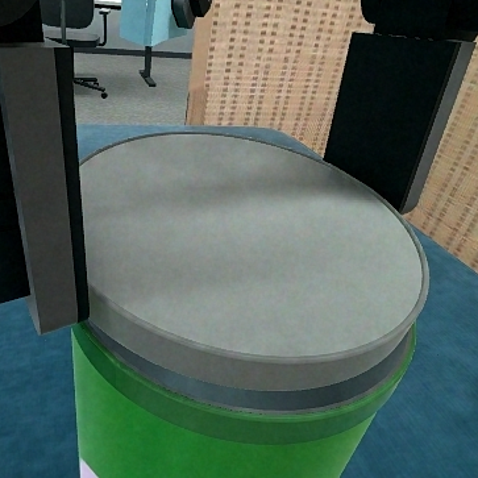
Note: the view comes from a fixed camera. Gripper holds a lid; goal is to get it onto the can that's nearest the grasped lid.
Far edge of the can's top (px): (248, 191)
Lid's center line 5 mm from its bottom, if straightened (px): (234, 211)

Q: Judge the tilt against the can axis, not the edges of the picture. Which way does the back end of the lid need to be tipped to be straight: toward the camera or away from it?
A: The back end needs to be tipped away from the camera.

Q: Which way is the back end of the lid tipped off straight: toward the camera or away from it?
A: The back end is tipped toward the camera.

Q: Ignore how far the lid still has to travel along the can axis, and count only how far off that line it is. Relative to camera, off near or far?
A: Far

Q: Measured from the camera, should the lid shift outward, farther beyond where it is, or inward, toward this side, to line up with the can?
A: Inward
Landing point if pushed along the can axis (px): (226, 252)
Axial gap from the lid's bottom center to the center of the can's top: 5.1 mm
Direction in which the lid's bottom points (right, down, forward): [-0.11, 0.81, 0.57]

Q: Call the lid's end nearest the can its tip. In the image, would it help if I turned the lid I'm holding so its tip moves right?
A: Yes
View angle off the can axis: 54°
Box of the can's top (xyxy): [63, 187, 417, 421]
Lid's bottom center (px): (230, 232)
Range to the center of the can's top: 8.3 cm
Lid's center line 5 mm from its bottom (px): (234, 212)

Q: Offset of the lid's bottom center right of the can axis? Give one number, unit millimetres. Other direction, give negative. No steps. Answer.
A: -2.4

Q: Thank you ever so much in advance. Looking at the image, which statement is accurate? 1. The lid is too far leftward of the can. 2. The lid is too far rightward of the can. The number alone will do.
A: 1
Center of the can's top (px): (235, 262)
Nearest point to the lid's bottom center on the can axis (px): (240, 242)
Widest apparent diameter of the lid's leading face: 367 px
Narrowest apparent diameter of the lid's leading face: 226 px
